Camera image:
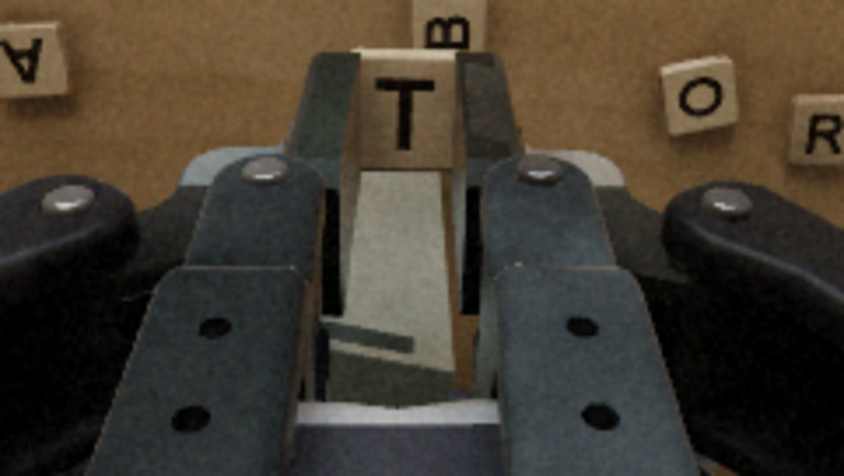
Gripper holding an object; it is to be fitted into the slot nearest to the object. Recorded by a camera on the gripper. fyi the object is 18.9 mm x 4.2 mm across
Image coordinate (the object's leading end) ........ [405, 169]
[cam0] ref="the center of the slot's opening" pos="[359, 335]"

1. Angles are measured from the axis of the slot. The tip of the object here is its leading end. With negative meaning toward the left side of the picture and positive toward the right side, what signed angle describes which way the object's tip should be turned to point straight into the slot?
-12°
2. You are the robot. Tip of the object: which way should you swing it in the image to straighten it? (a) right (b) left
b
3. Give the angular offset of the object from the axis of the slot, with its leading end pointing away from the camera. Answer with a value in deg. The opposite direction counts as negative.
-3
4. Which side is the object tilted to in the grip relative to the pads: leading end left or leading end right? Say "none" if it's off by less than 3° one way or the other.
none
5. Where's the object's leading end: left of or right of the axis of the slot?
right
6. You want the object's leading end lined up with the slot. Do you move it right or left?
left
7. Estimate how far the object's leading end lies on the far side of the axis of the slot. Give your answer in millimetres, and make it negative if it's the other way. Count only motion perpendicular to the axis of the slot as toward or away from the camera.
-6.2
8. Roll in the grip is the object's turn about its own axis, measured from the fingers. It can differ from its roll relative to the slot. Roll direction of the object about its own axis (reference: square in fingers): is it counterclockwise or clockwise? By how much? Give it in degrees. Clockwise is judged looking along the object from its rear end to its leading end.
0°
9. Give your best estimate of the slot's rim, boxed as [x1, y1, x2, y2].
[300, 316, 415, 355]
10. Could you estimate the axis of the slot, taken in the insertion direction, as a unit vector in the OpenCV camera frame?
[-0.24, 0.92, 0.32]
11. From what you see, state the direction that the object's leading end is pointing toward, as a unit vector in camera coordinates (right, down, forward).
[-0.03, 0.96, 0.27]
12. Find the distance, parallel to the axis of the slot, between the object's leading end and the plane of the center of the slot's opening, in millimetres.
35.1 mm
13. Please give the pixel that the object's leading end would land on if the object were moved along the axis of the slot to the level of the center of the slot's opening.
[360, 356]
